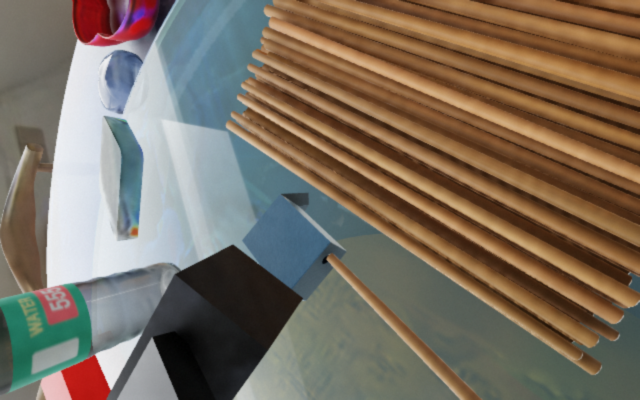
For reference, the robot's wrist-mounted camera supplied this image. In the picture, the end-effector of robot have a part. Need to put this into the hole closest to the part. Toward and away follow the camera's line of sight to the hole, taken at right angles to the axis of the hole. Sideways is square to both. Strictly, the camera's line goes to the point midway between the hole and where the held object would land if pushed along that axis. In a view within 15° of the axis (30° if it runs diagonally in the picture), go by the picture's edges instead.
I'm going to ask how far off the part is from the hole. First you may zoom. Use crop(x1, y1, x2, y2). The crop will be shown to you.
crop(270, 220, 370, 320)
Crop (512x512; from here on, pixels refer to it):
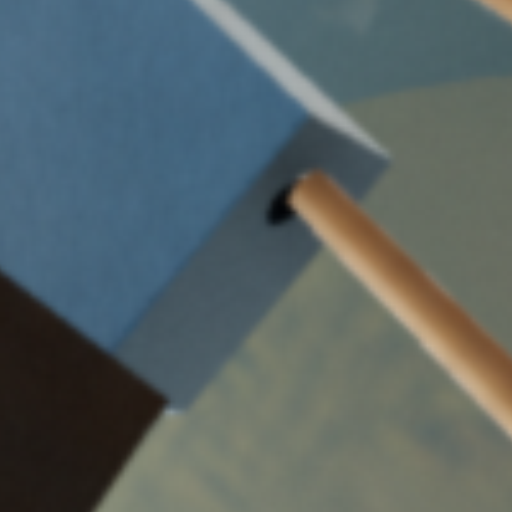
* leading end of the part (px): (302, 183)
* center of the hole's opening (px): (288, 202)
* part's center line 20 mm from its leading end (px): (426, 309)
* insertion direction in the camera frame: [-0.61, -0.51, 0.60]
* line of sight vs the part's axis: 68°
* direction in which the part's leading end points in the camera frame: [-0.64, -0.57, 0.51]
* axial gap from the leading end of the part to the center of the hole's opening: 0.2 cm
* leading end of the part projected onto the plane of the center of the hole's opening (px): (291, 173)
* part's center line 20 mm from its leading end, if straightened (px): (421, 303)
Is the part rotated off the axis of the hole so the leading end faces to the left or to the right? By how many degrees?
0°
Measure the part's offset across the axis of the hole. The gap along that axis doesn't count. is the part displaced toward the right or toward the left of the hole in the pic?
toward the right
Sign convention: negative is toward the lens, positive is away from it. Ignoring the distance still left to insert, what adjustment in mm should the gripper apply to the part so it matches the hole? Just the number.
4
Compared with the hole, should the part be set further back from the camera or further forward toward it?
Further back
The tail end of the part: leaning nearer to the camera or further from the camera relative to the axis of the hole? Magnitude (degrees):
further, 6°
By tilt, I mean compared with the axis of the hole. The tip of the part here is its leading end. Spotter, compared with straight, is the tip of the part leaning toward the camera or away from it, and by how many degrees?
Toward the camera, 6°
